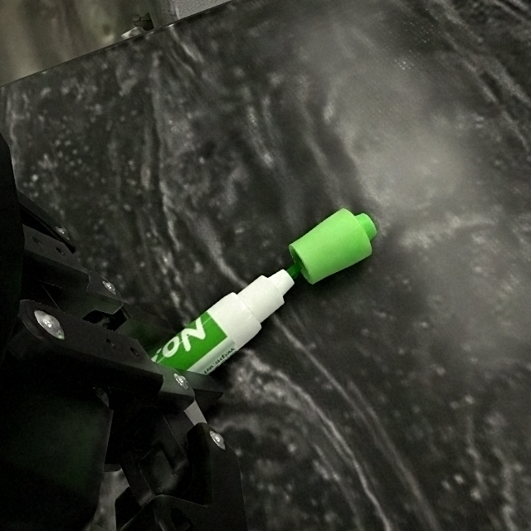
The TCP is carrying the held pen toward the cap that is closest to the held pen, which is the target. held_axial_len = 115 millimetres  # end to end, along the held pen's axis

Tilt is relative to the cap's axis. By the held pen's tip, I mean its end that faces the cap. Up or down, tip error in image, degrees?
Up 8.3°
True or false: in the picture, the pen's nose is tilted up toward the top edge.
True
